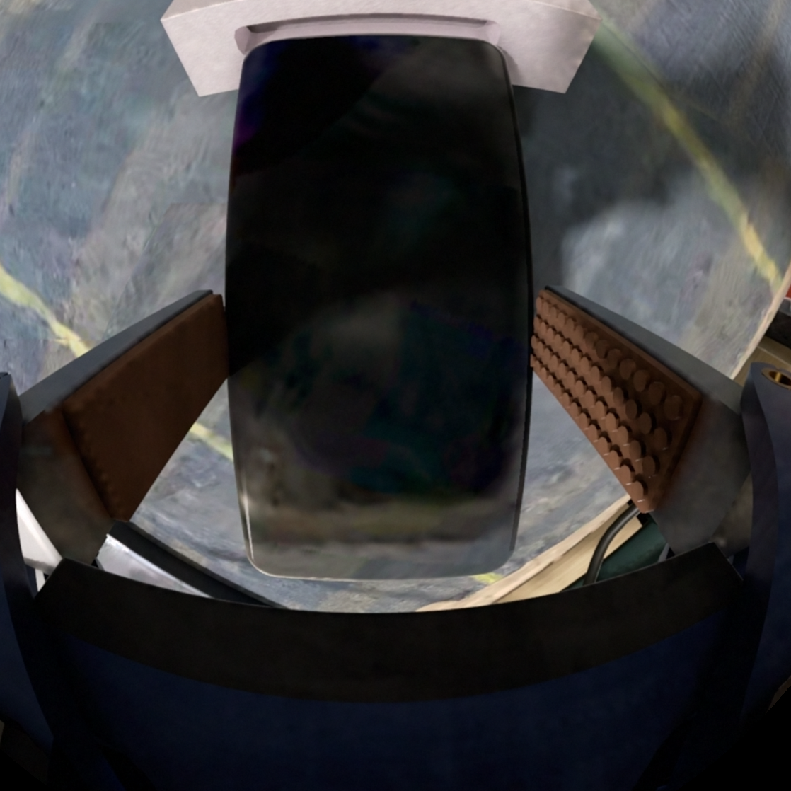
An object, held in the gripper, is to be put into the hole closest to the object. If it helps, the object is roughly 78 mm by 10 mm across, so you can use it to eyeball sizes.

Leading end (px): [374, 38]
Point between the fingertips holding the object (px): [379, 314]
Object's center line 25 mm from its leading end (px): [376, 102]
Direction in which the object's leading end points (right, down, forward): [-0.01, -1.00, -0.05]
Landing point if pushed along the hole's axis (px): [374, 35]
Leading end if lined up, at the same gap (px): [367, 32]
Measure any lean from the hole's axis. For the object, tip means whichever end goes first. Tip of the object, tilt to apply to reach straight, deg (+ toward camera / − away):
-14°
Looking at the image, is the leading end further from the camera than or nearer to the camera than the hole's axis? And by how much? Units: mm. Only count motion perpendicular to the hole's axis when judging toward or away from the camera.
2.6 mm further
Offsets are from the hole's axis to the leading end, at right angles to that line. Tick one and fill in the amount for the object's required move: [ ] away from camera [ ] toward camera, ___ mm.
Toward camera, 2.6 mm
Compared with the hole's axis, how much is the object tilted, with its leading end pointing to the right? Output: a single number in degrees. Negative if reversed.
1
